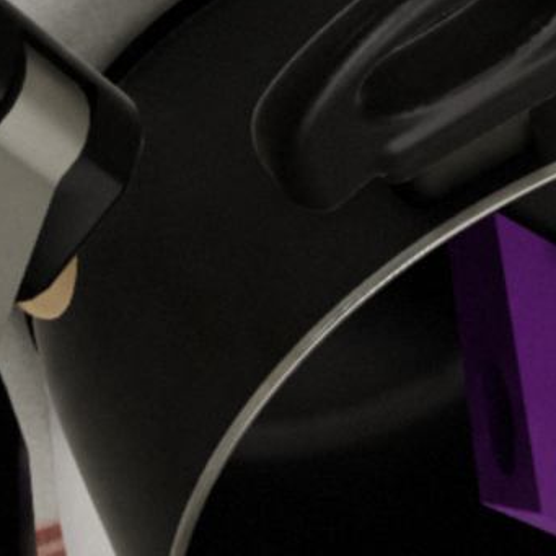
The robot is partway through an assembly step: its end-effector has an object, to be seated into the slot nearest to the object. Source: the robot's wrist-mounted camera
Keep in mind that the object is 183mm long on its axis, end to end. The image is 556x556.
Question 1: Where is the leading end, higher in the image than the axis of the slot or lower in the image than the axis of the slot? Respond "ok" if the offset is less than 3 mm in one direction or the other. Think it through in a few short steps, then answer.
Leading end at (72,265), slot at (499,413)
Gap along the axis ≈ 173.7 mm
Pushed straight in, it lands at (502,461)
Its miss has a component of 43.1 px toward the bottom of the picture
Scale that way ≈ 3.63 px/mm
Offset = 43.1 / 3.63 = 11.9 mm
So: Lower

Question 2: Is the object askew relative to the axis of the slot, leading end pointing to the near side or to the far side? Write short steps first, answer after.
Leading end at (72,265)
10 mm back along its center line: (49,254)
If it were straight, that would be at (42,252)
The difference has a component of 6.8 px to the near side
At about 3.02 px/mm, that's 6.8 / 3.02 = 2.3 mm
Its rear end leans asin(2.3 / 10) = 13° that way, so its leading end points to the far side
So: Far side

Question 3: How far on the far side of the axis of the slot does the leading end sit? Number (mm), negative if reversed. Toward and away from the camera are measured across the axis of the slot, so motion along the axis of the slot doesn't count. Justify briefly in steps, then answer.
Leading end at (72,265), slot at (499,413)
Gap along the axis ≈ 173.7 mm
Pushed straight in, it lands at (502,461)
Its miss has a component of 10.8 px to the near side
Scale that way ≈ 3.98 px/mm
Offset = 10.8 / 3.98 = 2.7 mm
So: -2.7
